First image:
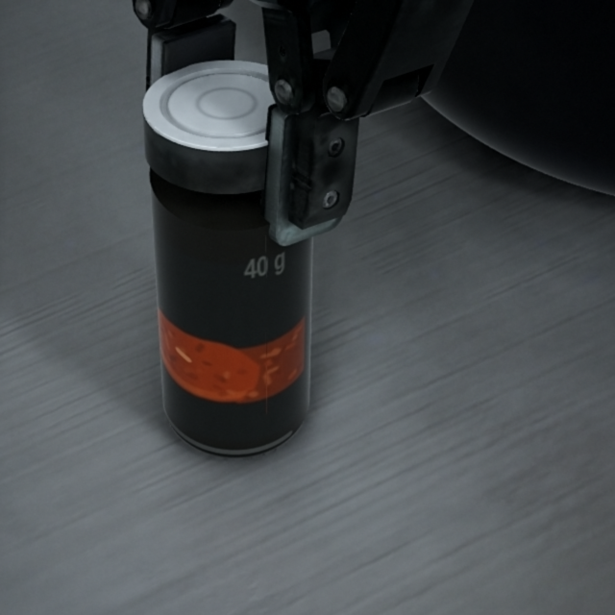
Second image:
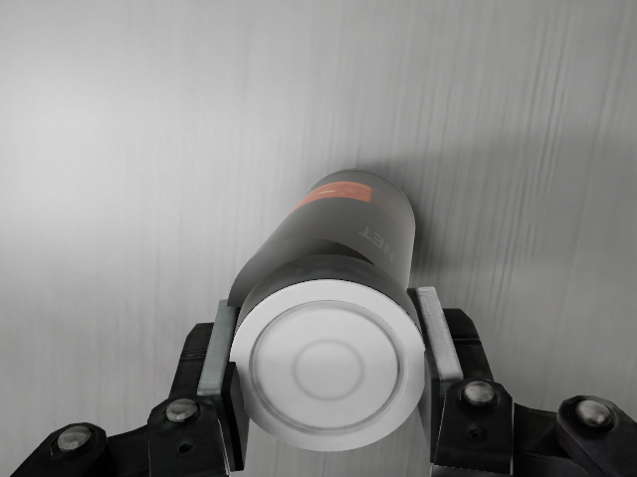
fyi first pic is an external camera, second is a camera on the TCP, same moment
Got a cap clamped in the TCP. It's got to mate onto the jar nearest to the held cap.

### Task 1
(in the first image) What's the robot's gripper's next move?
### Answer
Swing the cap's tail end 10° toward the camera, pivoting on its leading end. Shift the cap 1.0 mm right and 4.4 mm toward the camera. Then slide it straight on.
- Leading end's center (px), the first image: (227, 147)
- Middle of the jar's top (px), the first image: (231, 171)
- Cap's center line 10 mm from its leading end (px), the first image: (226, 113)
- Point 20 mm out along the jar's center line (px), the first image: (230, 110)
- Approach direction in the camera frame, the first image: [-0.01, 0.68, 0.73]
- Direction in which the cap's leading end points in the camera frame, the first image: [-0.01, 0.80, 0.60]
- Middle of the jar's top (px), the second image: (312, 324)
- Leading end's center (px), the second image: (328, 338)
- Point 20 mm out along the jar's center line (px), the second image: (295, 363)
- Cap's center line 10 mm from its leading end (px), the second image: (328, 363)
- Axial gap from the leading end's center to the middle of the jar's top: 3.8 mm
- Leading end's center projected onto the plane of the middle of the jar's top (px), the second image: (330, 332)
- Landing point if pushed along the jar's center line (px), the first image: (227, 159)
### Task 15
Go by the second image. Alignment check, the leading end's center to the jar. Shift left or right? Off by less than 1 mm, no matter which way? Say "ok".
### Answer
Left
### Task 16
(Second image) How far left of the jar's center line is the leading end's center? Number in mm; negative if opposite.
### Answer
-4.5
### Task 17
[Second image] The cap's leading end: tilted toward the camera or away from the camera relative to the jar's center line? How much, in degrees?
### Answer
3° toward
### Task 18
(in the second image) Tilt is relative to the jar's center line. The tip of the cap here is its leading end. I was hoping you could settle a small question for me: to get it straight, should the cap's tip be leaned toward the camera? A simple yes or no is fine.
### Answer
No
